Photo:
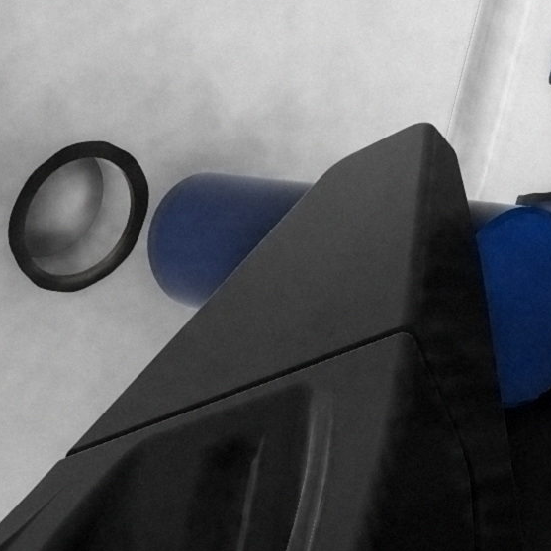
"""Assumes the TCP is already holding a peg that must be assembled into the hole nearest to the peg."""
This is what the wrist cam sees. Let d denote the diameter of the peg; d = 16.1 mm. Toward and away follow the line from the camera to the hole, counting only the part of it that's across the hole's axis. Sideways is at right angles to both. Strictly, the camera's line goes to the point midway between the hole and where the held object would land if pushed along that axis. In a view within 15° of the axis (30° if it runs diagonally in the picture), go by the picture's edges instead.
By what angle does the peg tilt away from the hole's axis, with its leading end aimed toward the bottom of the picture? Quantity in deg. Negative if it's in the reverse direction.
8
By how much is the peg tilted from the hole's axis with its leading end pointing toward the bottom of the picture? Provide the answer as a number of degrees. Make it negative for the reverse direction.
8
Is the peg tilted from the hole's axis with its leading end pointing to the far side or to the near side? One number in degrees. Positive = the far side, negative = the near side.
16
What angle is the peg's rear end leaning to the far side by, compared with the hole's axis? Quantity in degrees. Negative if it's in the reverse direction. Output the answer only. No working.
-16
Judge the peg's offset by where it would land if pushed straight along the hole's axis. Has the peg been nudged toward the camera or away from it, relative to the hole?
Toward it
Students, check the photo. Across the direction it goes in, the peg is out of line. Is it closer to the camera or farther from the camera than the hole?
Closer
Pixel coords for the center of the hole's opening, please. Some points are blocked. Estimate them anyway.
(81, 218)
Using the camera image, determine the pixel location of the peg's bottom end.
(207, 240)
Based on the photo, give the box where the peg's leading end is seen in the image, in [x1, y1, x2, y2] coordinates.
[145, 171, 265, 309]
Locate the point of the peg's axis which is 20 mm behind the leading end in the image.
(308, 262)
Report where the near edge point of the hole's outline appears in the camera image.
(35, 192)
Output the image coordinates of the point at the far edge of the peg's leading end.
(258, 268)
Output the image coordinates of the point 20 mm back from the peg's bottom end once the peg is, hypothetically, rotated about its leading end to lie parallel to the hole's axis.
(328, 307)
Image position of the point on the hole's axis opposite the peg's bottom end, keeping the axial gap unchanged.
(203, 292)
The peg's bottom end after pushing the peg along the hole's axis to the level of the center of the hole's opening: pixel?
(83, 171)
